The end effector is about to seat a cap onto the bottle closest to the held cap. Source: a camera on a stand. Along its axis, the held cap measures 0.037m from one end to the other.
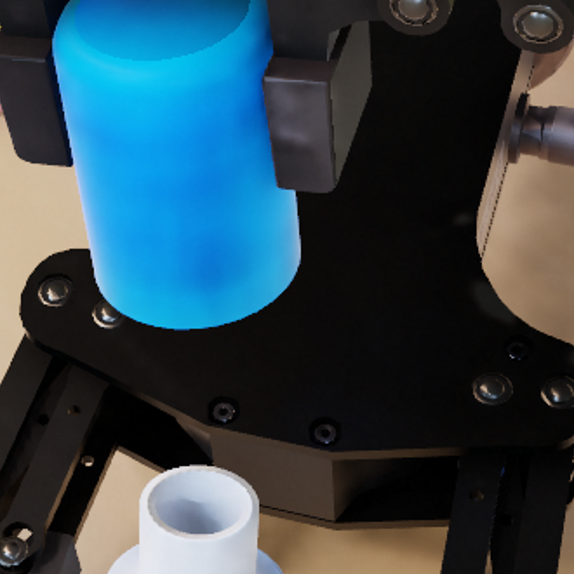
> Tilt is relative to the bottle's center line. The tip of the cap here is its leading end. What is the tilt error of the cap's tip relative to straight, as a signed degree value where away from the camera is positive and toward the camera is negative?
+6.1°
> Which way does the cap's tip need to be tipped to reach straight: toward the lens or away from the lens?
Toward the lens, by 6.1°.
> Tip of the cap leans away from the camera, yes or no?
Yes
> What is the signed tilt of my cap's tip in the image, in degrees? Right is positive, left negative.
7.3°
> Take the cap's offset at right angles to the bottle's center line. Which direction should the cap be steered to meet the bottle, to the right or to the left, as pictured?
It should be steered to the right.
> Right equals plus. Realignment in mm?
1.2 mm
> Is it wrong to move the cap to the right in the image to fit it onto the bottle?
No
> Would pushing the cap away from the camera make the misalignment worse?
Yes
